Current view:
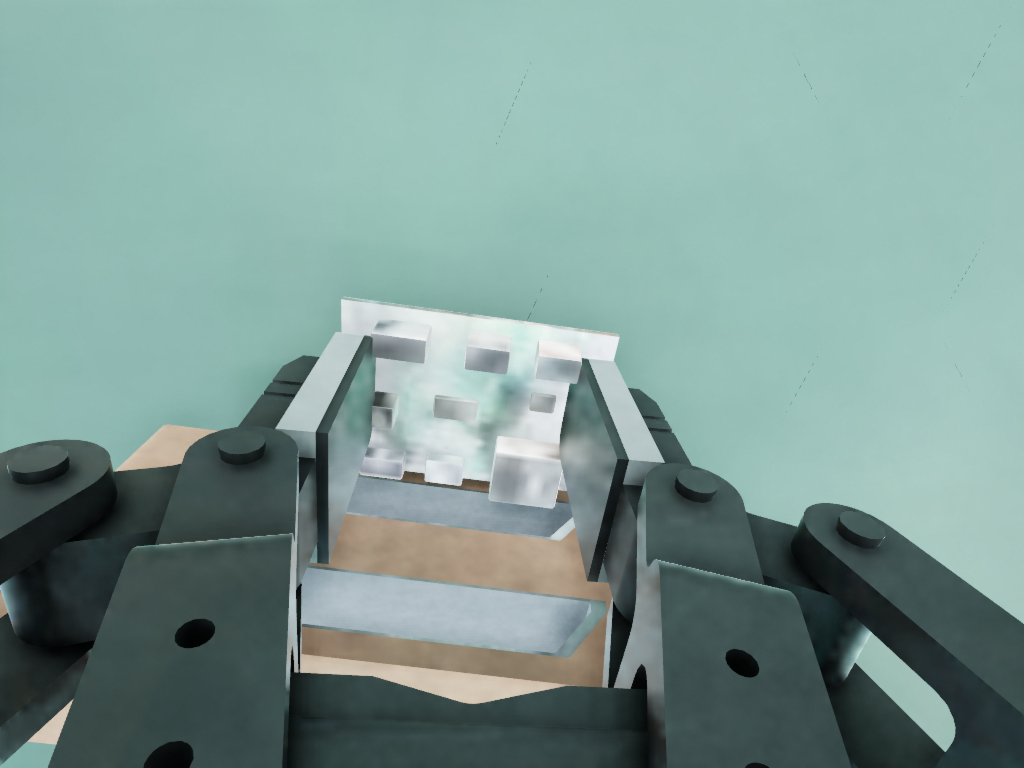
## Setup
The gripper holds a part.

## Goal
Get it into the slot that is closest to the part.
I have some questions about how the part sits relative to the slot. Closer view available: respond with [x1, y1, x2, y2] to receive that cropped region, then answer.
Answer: [210, 190, 740, 720]
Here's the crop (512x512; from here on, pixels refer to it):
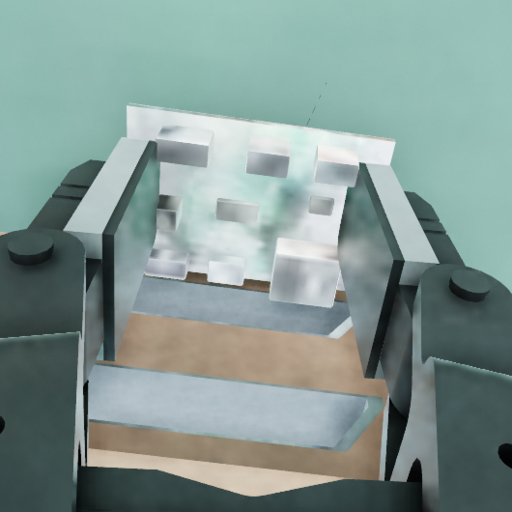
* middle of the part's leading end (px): (242, 286)
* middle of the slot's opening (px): (230, 305)
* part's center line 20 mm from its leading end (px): (251, 211)
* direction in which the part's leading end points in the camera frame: [-0.13, 0.86, 0.50]
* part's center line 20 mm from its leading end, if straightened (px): (252, 208)
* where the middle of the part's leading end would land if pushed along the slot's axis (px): (241, 295)
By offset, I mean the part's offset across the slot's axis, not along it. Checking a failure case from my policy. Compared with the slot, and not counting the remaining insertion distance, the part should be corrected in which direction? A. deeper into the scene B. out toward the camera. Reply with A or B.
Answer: B
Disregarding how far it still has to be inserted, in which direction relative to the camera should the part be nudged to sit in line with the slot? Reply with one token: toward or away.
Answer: toward
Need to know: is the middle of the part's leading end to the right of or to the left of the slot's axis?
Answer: right
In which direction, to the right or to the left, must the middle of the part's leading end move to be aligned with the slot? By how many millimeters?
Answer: 2.2 mm left
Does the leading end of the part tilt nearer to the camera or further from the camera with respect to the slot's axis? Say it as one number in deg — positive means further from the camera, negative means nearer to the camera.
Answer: 3
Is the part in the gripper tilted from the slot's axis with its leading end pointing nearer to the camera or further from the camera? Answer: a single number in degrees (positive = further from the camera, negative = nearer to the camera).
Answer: 3
